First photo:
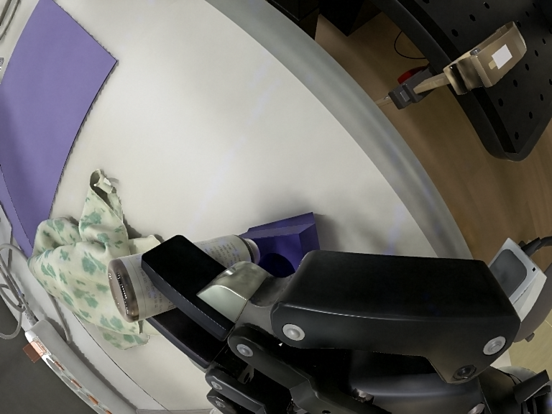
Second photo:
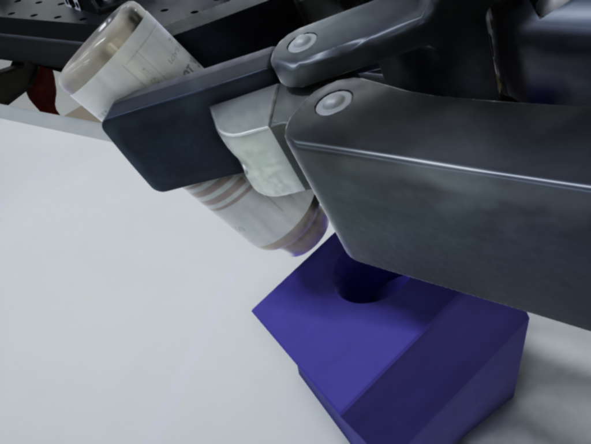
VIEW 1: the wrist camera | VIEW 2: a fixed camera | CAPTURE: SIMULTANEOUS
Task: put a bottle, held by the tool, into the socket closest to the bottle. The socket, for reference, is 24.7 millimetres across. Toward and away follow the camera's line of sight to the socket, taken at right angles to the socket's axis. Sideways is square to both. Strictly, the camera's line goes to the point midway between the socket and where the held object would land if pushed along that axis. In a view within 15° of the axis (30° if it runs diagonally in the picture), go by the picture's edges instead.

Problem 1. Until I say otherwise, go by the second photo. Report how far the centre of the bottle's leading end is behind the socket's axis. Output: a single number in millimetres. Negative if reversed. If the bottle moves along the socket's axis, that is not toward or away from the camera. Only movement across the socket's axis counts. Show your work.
The second photo: leading end at [305, 232], socket at [374, 264]
The first photo: leading end at [248, 253], socket at [275, 273]
Let g be the gap along the axis, d the offset away from the second photo's camera, and s the offset to the right in the second photo
s ≈ -10.0 mm
In the second photo it looks 17.3 mm out along the axis: 0.73 g + 0.68 d + 0.03 s = 17.3
In the first photo it looks 4.3 mm out along the axis: 0.59 g - 0.56 d - 0.57 s = 4.3
Solving: g = 11.0 mm, d = 14.1 mm
=> 14.1
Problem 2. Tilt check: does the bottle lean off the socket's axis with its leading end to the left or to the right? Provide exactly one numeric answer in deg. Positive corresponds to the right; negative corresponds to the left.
9
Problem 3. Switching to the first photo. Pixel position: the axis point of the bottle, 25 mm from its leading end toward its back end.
[211, 265]
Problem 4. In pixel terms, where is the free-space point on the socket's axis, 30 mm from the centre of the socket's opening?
[245, 297]
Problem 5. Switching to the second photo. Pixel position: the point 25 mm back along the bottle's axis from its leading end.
[242, 174]
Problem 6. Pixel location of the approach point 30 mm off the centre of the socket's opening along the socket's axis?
[320, 183]
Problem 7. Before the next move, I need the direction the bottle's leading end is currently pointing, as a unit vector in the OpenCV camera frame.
[0.64, 0.58, 0.51]
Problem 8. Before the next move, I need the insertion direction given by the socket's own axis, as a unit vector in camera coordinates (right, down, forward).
[0.50, 0.66, 0.57]
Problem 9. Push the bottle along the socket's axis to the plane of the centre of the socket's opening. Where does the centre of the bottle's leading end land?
[324, 257]
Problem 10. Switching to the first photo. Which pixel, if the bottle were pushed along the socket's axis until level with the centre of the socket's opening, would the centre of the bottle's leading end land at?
[259, 247]
